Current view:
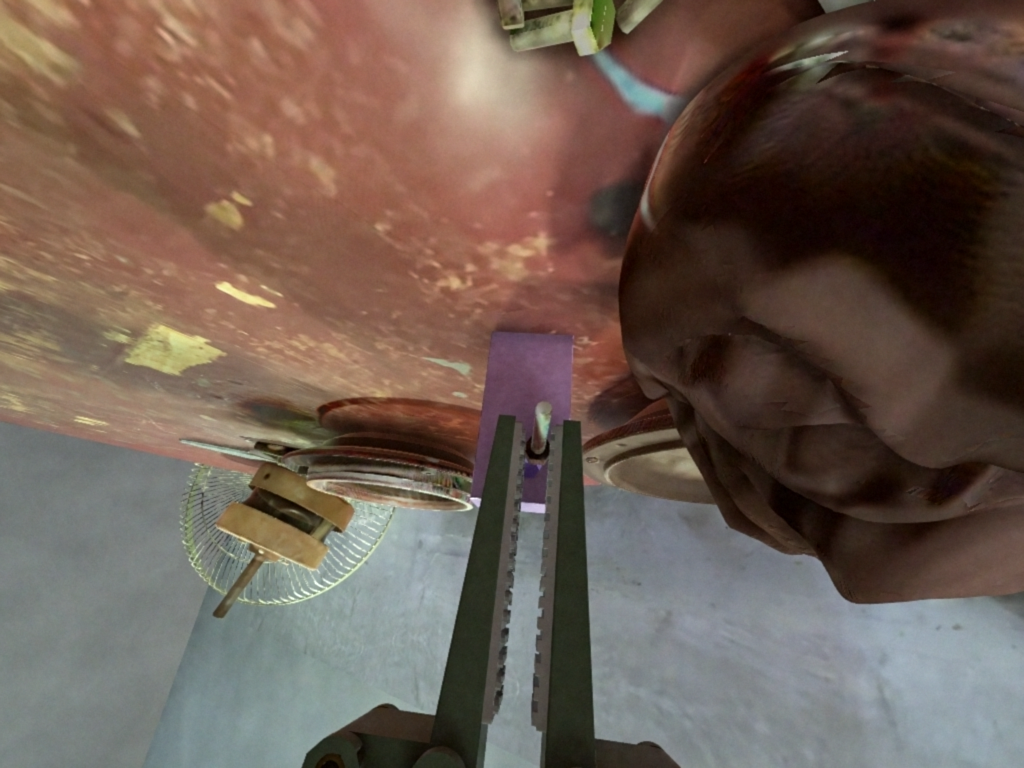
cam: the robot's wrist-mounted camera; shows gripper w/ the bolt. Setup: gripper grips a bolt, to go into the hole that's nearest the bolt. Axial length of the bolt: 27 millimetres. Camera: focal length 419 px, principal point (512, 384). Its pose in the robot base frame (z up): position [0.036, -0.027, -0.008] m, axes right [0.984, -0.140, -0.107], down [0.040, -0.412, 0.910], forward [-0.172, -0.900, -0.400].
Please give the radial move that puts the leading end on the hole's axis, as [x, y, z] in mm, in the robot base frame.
[-3.8, 0.3, -1.9]
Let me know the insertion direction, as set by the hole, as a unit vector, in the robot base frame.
[-0.08, -1.00, 0.00]
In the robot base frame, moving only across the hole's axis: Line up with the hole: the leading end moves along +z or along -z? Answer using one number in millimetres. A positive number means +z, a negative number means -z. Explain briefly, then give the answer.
Move right ≈ -3.6 mm, along [0.99, -0.08, -0.11]
Move down in the image ≈ -2.2 mm, along [0.11, -0.01, 0.99]
z: -3.6 × -0.11 + -2.2 × 0.99 = -1.8 mm
Answer: -1.8
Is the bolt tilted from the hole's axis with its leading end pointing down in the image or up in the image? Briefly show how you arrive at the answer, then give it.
Leading end at (537, 453)
20 mm back along its center line: (539, 420)
If it were straight, that would be at (536, 433)
The difference has a component of 13.1 px up in the image
At about 3.6 px/mm, that's 13.1 / 3.6 = 3.6 mm
Its rear end leans asin(3.6 / 20) = 10° that way, so its leading end points down in the image
Answer: Down
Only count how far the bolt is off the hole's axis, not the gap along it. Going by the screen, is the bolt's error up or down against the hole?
The error is down on the screen.
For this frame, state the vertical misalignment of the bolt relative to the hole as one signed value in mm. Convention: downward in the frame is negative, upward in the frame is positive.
-2.2 mm
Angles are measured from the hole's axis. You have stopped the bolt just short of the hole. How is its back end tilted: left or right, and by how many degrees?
Right, 3°
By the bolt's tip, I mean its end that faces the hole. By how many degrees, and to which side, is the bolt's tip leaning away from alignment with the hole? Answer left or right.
3 degrees, left
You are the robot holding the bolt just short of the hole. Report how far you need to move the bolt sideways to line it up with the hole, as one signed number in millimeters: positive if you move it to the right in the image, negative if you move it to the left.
-3.6 mm
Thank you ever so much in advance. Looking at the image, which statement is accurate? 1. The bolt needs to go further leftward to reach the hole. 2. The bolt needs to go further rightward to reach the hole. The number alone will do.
1
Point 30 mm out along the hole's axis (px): (524, 442)
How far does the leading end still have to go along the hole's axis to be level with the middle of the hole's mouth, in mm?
Can't tell exactly when looking along the axis: probably 19 to 36 mm. A look from the side would settle it.
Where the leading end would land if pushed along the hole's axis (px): (537, 471)
